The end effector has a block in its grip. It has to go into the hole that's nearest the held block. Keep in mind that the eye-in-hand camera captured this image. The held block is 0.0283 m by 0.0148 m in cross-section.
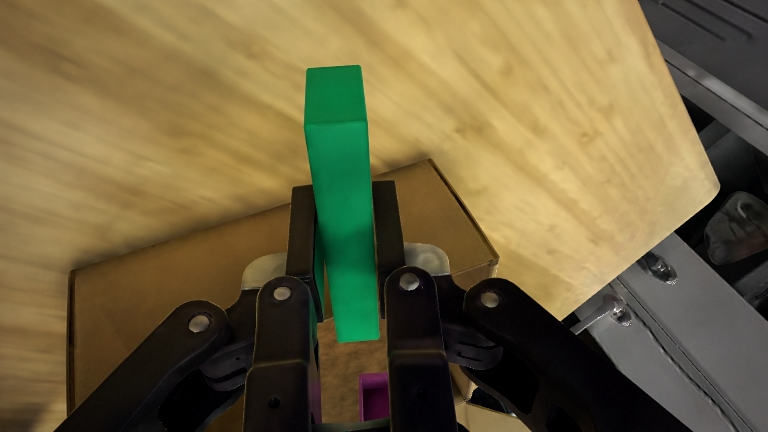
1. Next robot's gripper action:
Swing the block's back end 3° to the near side, pivoting on its leading end. Turn it 2° clockwise, as seen from its back end. Move the block 5.3 mm right and 2.0 mm to the far side. Then push it straight in.

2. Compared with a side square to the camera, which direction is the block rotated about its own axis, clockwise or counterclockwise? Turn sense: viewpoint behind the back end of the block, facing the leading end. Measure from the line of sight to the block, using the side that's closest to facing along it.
clockwise

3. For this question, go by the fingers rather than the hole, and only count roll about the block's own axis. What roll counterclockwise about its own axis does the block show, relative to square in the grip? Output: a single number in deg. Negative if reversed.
1

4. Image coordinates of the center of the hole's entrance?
(377, 405)

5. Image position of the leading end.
(356, 309)

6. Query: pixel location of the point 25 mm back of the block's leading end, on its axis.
(352, 264)

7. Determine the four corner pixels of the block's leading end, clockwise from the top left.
(335, 280), (374, 277), (379, 340), (337, 344)

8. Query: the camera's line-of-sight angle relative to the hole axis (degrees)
23°

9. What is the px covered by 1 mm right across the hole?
2.0

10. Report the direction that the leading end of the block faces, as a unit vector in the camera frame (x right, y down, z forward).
[0.03, 0.72, 0.69]

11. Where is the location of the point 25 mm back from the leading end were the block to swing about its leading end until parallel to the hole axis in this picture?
(352, 267)

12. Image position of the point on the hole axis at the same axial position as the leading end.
(370, 303)
